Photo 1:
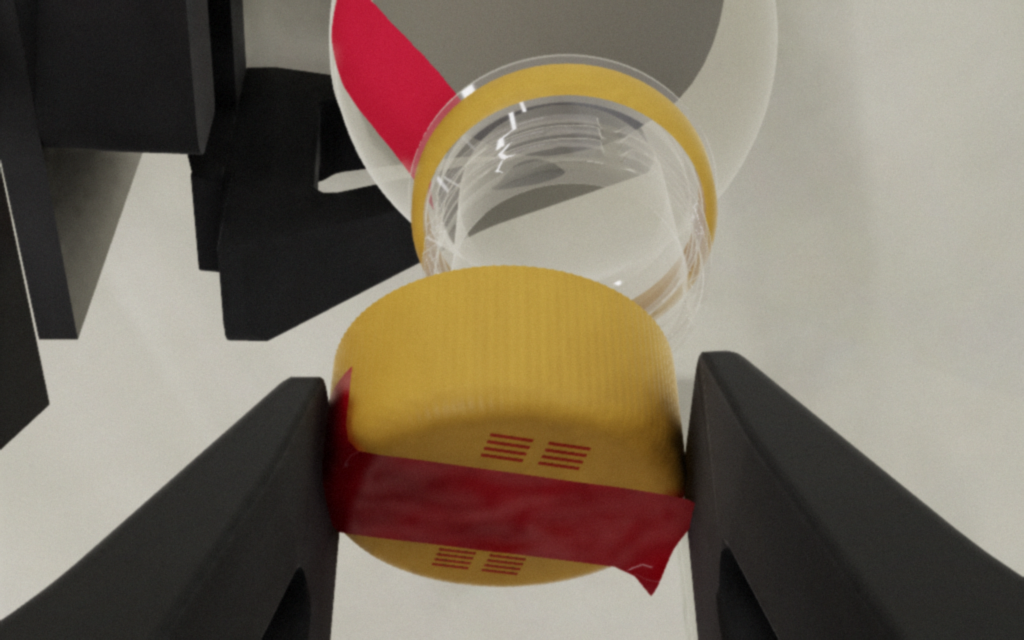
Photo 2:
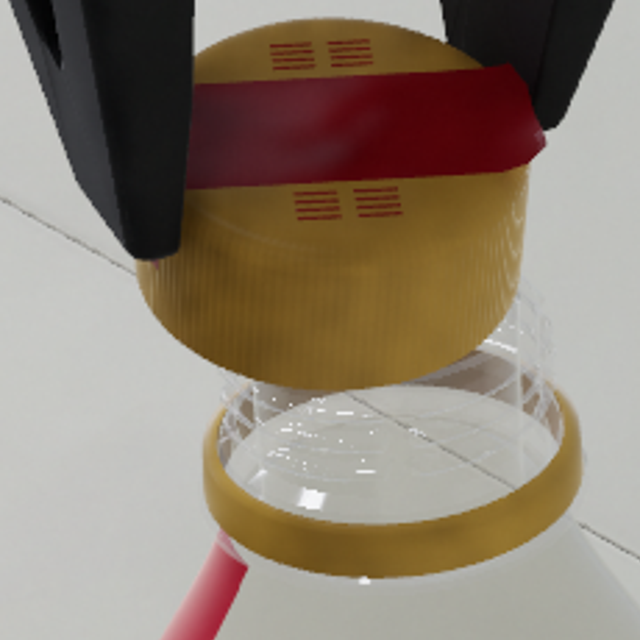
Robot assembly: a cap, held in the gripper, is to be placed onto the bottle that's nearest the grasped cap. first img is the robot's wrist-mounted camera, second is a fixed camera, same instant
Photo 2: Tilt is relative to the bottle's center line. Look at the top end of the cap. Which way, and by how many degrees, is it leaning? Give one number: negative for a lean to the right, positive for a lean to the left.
-6°

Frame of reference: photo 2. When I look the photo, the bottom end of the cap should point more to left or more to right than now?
right

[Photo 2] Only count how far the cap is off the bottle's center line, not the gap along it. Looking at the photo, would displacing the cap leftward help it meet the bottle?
No

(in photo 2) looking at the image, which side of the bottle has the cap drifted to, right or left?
left

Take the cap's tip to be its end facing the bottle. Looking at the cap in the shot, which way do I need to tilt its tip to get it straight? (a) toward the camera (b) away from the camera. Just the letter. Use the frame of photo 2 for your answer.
a

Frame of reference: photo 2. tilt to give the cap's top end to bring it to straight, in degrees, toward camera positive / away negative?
-13°

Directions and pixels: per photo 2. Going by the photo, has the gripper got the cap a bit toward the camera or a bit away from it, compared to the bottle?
A bit toward the camera, 5.9 mm.

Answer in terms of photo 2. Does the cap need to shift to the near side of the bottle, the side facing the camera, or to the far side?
far
